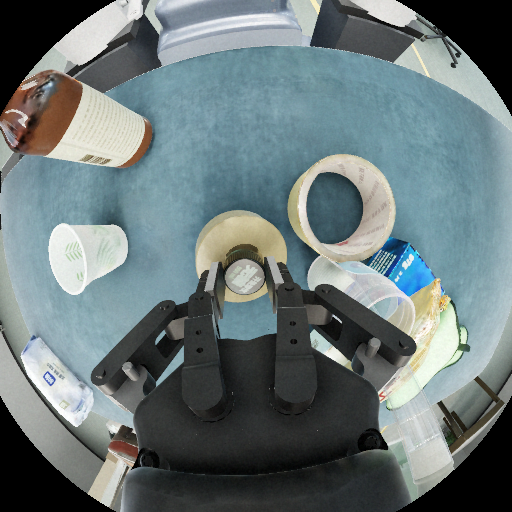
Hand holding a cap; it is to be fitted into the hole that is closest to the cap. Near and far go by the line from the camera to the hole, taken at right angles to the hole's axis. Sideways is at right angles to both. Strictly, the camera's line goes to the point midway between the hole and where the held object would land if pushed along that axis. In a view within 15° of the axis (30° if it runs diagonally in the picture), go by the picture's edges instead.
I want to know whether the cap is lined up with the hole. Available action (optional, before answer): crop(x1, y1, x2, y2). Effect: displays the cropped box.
crop(180, 230, 280, 330)
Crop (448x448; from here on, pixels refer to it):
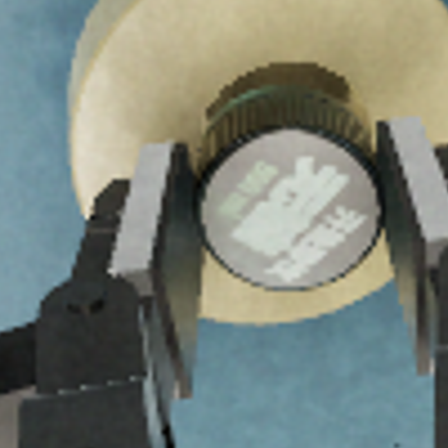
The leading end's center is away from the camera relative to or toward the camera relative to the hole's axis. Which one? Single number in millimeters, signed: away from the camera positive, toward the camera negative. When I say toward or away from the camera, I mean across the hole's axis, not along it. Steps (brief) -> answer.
Leading end at x=285, y=167, hole at x=285, y=147
Gap along the axis ≈ 8.8 mm
Pushed straight in, it lands at x=274, y=147
Its miss has a component of 5.5 px toward the camera
Scale that way ≈ 4.98 px/mm
Offset = 5.5 / 4.98 = 1.1 mm
=> -1.1
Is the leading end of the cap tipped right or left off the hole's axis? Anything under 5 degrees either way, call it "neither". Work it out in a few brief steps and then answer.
Leading end at x=285, y=167
10 mm back along its center line: x=287, y=196
If it were straight, that would be at x=300, y=193
The difference has a component of 12.8 px left
At about 6.22 px/mm, that's 12.8 / 6.22 = 2.1 mm
Its rear end leans asin(2.1 / 10) = 12° that way, so its leading end points right
=> Right
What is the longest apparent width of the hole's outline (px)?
180
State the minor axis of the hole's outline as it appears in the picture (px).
160
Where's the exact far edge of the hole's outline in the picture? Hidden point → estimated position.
x=324, y=214
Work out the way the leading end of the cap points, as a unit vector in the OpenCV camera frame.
[-0.08, -0.41, 0.91]
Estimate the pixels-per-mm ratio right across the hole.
5.6
